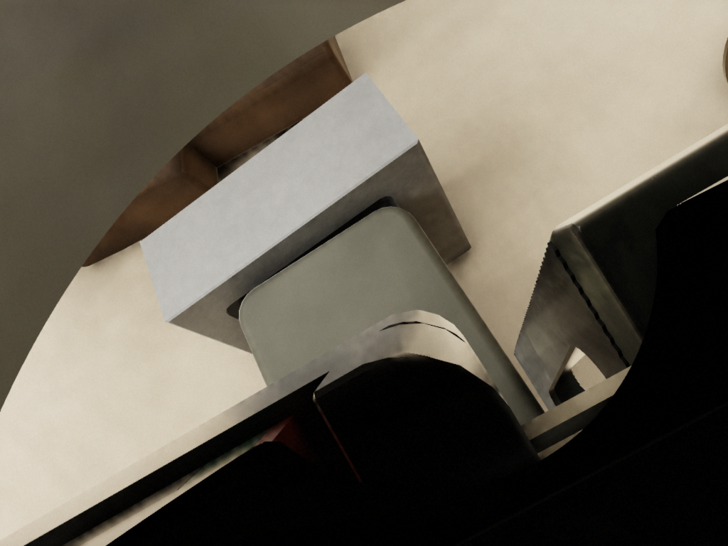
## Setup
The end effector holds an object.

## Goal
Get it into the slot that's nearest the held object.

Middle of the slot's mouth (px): (316, 264)
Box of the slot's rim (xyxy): [226, 198, 403, 323]
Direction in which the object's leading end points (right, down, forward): [-0.46, -0.79, 0.41]
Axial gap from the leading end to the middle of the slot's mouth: 2 mm
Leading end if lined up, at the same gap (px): (320, 270)
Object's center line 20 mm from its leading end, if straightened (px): (350, 313)
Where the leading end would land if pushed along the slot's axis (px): (315, 248)
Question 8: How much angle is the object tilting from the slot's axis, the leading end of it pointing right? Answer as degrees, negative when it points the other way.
0
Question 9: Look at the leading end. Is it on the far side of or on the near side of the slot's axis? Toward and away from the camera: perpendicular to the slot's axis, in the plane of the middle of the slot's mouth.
Near side
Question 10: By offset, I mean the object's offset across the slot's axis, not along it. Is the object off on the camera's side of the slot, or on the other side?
the camera's side
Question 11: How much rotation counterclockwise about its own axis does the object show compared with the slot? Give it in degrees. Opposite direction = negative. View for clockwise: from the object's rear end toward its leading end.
-4
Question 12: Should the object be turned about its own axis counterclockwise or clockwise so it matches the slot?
Counterclockwise
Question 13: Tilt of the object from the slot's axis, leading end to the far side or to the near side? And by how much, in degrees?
Near side, 5 degrees
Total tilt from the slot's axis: 5 degrees
